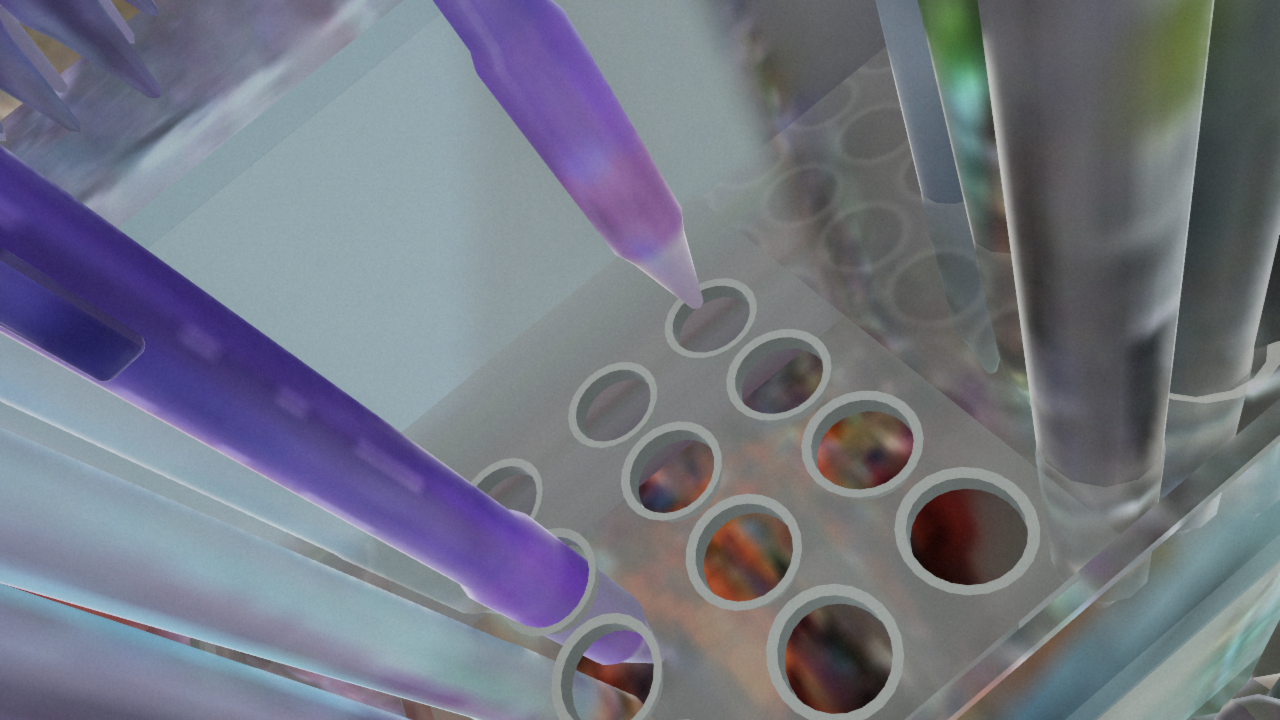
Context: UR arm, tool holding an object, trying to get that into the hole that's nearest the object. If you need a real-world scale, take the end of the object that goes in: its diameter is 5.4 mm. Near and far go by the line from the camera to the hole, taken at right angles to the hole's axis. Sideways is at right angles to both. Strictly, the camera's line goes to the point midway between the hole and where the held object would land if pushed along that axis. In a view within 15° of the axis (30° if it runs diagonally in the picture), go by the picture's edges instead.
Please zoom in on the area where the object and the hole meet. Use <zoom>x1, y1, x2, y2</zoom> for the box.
<zoom>530, 100, 830, 400</zoom>
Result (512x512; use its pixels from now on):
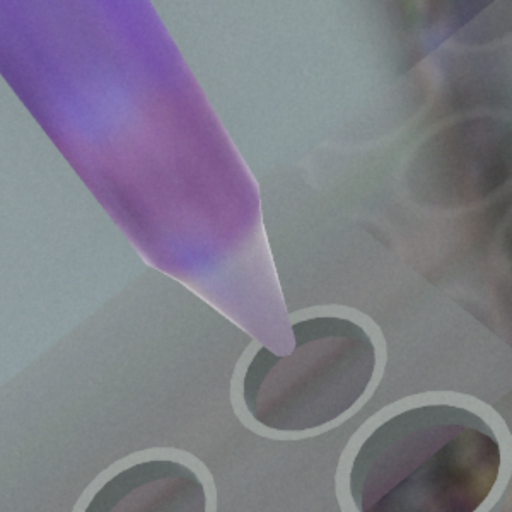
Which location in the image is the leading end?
(290, 354)
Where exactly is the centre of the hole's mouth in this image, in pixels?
(306, 370)
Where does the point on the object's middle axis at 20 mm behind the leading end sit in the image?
(171, 179)
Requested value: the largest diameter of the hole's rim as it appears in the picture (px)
141 px
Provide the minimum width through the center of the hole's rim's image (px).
102 px
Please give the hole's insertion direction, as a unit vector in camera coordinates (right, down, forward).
[0.42, 0.55, 0.72]
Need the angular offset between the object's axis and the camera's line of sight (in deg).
51°
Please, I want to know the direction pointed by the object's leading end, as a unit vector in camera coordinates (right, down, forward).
[0.48, 0.60, 0.64]
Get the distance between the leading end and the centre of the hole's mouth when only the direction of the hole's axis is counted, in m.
0.0011 m
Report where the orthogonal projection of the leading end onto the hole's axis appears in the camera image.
(302, 362)
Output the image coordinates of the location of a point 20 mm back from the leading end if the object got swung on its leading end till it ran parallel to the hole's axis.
(188, 189)
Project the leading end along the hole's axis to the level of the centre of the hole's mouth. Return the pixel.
(294, 362)
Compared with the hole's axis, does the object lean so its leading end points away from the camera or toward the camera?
toward
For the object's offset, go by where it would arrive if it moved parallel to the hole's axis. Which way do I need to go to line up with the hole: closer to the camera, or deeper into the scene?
Closer to the camera.
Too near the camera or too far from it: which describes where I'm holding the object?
Too far from it.
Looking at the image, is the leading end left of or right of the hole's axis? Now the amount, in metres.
left, 0.0005 m
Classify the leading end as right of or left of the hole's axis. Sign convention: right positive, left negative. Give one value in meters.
-0.0005
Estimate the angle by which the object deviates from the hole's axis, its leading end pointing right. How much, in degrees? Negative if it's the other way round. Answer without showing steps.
2
